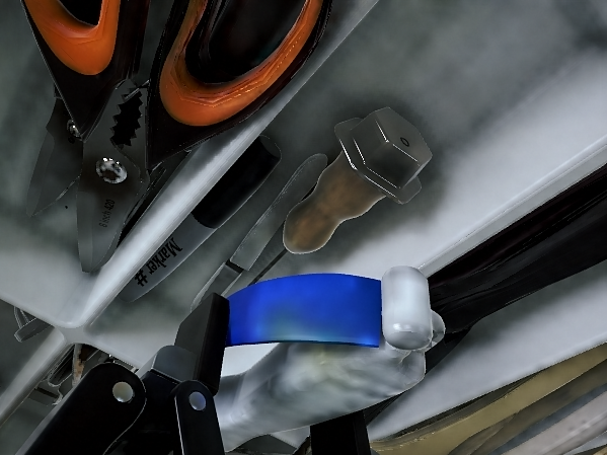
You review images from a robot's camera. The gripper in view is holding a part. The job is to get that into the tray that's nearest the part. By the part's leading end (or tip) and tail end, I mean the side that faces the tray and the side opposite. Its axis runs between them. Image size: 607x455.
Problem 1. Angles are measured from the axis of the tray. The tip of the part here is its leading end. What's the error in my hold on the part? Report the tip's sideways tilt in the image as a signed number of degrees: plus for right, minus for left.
3.9°
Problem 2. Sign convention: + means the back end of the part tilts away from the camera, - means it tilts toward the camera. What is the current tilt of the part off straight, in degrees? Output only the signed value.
+6.2
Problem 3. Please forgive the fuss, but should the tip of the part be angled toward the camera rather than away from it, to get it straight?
No
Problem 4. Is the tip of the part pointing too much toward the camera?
Yes
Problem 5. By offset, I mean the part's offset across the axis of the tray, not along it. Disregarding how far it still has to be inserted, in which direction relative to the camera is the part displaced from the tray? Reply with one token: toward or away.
away
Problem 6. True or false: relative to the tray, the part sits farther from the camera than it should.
True
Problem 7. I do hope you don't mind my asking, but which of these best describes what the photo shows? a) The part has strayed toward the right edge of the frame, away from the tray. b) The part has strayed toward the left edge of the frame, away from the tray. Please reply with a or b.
b
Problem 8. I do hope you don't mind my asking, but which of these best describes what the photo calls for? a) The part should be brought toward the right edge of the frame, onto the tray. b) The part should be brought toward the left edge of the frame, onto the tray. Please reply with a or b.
a
